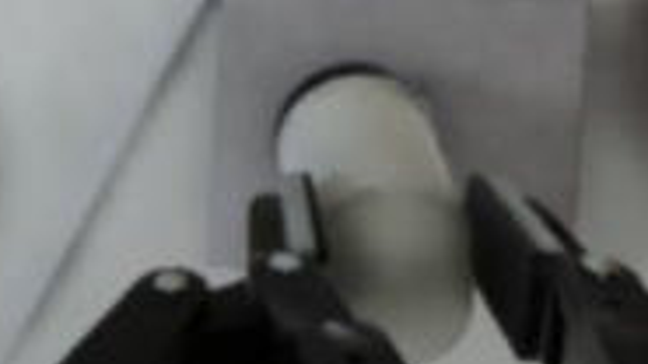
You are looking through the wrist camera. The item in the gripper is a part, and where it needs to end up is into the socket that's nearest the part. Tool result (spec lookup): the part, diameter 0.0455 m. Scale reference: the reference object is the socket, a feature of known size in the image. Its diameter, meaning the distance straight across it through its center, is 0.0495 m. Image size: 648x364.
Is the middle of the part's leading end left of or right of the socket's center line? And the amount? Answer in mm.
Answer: left, 0.4 mm
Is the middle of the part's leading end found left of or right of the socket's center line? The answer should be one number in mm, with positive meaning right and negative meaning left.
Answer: -0.4
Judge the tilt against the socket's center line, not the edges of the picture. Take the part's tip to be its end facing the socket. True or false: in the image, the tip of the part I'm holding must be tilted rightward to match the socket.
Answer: True
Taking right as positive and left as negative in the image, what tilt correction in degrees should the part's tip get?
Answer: 5°
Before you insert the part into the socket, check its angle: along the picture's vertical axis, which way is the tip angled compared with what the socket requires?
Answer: Up
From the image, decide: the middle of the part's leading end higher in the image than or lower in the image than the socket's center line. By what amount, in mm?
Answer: higher, 0.3 mm
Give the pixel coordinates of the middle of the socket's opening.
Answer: [356, 145]
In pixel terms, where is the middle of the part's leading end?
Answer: [356, 148]
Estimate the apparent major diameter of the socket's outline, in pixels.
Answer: 169 px
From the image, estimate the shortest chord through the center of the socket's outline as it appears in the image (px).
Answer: 164 px
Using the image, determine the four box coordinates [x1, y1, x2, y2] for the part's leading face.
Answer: [276, 74, 436, 216]
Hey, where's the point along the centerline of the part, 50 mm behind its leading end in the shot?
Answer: [389, 254]
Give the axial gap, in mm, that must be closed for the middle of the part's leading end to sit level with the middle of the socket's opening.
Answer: Hard to tell when looking along the axis: about 3 to 26 mm. A side view would settle it.
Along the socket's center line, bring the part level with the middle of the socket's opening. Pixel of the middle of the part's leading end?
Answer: [354, 144]
